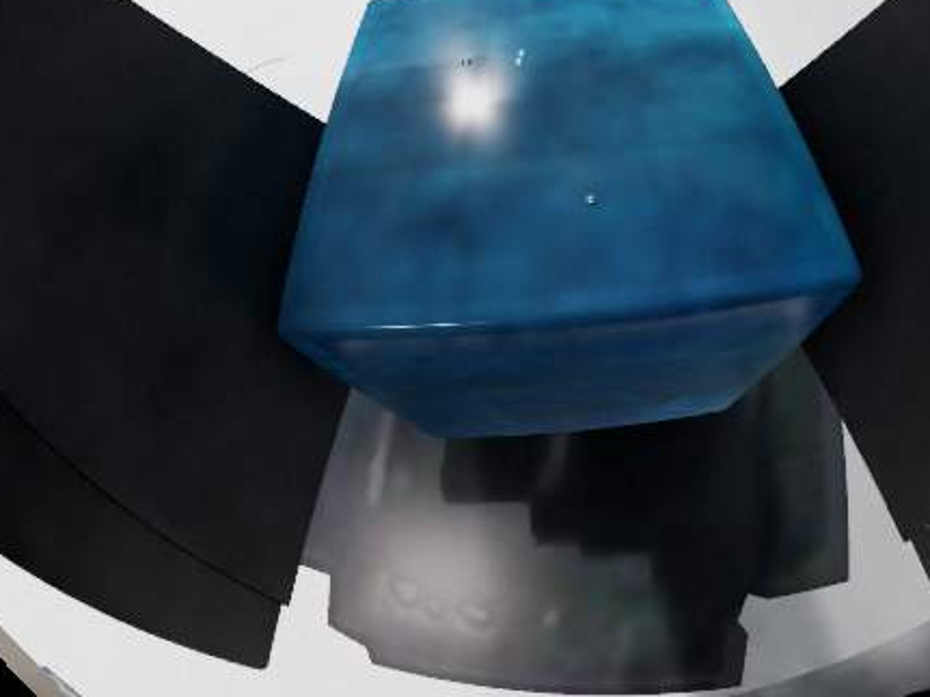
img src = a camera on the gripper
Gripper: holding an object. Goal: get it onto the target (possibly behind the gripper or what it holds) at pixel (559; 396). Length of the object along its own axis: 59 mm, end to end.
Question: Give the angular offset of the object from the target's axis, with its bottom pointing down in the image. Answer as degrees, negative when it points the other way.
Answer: 5
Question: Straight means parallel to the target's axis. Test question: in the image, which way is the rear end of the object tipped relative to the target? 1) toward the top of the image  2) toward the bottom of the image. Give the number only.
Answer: 1
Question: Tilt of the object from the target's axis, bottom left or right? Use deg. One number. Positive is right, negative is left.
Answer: 1
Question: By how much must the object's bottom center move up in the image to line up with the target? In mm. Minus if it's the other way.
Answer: -18.6
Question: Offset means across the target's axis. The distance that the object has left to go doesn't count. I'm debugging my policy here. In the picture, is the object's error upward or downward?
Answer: Upward
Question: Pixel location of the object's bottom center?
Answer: x=566, y=297
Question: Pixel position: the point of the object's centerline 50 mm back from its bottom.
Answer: x=554, y=139
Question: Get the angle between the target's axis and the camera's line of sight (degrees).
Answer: 9 degrees
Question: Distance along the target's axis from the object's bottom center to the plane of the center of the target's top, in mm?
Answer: Can't tell exactly from nearly end-on: roughly 15 to 29 mm. A look from the side would help.
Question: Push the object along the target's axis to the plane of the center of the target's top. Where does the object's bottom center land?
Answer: x=568, y=324
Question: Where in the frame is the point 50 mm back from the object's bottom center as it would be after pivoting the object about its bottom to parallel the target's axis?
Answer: x=557, y=164
